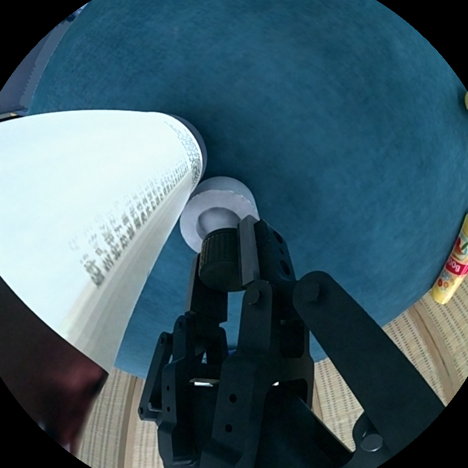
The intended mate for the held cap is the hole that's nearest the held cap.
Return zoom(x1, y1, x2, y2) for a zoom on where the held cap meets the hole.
zoom(160, 160, 310, 310)
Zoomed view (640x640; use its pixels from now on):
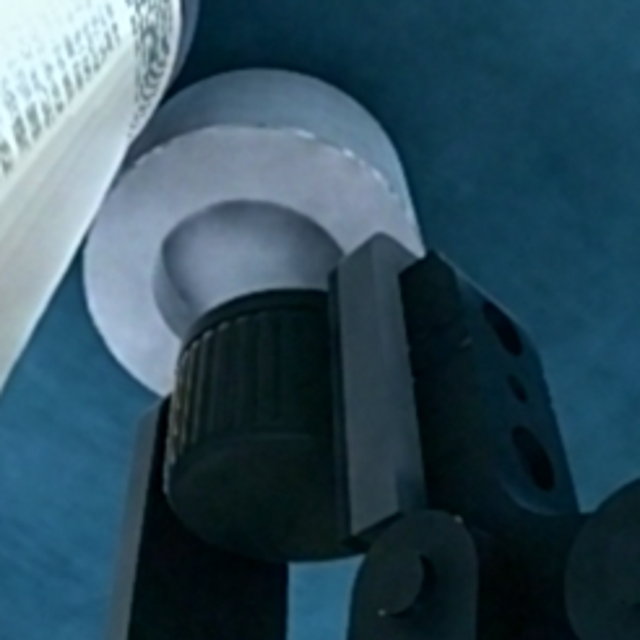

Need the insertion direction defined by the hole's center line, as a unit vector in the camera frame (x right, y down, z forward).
[-0.01, -0.54, 0.84]

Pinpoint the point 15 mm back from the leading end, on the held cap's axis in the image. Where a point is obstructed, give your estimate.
(298, 473)

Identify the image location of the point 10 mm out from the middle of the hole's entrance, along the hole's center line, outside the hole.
(248, 325)

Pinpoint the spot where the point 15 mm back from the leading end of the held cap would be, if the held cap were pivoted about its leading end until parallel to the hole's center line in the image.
(296, 454)

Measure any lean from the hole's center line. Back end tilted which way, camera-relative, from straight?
Away from the camera.

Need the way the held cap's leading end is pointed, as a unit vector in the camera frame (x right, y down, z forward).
[-0.02, -0.70, 0.71]

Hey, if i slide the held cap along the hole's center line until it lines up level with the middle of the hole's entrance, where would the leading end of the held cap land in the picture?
(299, 265)

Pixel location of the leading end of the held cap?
(297, 374)

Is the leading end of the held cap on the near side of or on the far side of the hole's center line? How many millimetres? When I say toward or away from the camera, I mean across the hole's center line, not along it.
Near side, 5.2 mm

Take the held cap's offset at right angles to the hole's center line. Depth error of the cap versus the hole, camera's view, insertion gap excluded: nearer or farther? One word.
nearer

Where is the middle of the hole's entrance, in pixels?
(252, 290)
